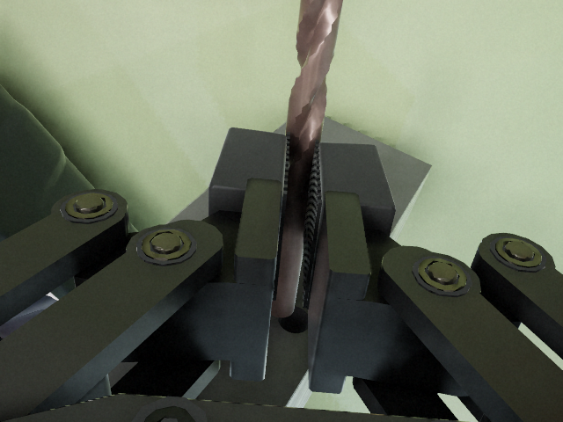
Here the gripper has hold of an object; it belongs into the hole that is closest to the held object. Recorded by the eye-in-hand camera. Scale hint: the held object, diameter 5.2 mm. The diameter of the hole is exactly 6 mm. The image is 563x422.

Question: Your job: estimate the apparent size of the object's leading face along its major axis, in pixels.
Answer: 29 px
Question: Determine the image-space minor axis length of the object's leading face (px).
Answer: 20 px
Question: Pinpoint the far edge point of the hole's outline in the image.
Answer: (297, 306)
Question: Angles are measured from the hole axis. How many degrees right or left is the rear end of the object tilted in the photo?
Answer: 6° left.
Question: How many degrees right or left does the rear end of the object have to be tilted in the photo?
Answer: 6° right.
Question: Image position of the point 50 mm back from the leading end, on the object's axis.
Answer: (318, 24)
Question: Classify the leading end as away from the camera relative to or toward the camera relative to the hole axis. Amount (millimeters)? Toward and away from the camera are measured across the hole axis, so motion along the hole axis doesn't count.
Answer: away, 0.3 mm
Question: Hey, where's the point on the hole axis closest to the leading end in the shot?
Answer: (295, 313)
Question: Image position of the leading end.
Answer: (279, 307)
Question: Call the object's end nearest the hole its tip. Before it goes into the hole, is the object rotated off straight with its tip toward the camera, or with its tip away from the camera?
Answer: It's rotated with its tip toward the camera.
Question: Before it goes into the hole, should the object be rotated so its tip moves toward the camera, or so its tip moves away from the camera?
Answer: It should be rotated so its tip moves away from the camera.
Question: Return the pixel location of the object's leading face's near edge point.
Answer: (276, 317)
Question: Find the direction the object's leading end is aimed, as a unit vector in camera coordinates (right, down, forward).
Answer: [-0.10, 0.82, 0.56]
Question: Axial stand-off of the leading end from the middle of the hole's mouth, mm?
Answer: 1.8 mm
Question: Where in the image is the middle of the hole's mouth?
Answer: (294, 319)
